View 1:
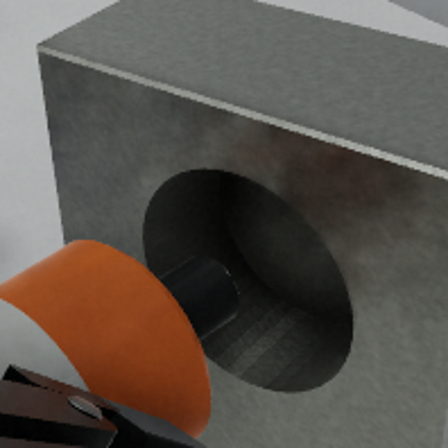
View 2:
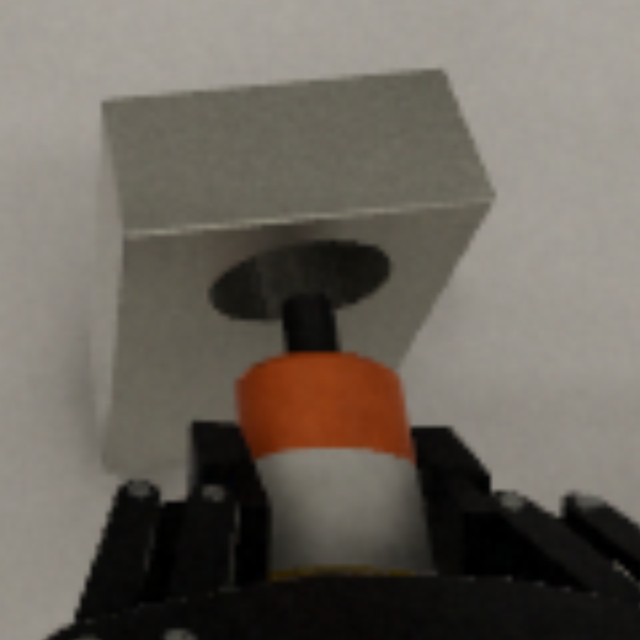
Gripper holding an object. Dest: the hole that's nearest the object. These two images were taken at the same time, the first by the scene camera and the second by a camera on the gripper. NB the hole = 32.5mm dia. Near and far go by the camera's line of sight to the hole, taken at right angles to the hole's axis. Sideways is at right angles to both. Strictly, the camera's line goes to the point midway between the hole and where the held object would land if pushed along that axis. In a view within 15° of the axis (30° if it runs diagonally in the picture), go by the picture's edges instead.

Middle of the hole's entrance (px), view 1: (241, 285)
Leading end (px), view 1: (215, 285)
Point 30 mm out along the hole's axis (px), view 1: (82, 419)
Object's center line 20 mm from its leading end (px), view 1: (92, 367)
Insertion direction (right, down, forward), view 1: [0.64, -0.50, 0.58]
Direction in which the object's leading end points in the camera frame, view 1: [0.74, -0.47, 0.49]
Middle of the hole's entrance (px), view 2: (300, 283)
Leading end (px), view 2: (306, 302)
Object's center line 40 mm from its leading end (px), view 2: (338, 557)
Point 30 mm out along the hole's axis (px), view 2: (347, 459)
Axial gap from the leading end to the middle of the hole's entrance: 4.6 mm
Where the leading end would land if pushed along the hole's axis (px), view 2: (299, 277)
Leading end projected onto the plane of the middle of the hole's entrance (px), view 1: (238, 266)

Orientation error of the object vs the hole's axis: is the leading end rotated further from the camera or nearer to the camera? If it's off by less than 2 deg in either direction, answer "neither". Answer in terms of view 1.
Nearer

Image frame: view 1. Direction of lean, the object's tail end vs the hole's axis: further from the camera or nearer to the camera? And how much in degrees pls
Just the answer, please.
Further, 6 deg

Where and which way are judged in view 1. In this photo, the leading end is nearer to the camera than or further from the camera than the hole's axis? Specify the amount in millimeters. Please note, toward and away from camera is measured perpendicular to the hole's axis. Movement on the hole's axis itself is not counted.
Nearer, 1.8 mm

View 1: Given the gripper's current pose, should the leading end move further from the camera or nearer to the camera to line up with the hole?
Further

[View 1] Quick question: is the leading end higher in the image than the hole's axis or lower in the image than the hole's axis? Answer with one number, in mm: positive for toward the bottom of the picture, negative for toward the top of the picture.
-2.1

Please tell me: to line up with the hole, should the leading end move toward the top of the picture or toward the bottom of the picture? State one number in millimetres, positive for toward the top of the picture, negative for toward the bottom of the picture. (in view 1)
-2.1

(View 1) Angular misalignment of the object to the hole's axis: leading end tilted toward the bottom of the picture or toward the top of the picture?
Down

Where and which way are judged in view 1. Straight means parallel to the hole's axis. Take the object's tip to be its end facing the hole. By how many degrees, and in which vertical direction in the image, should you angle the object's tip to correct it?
5° up
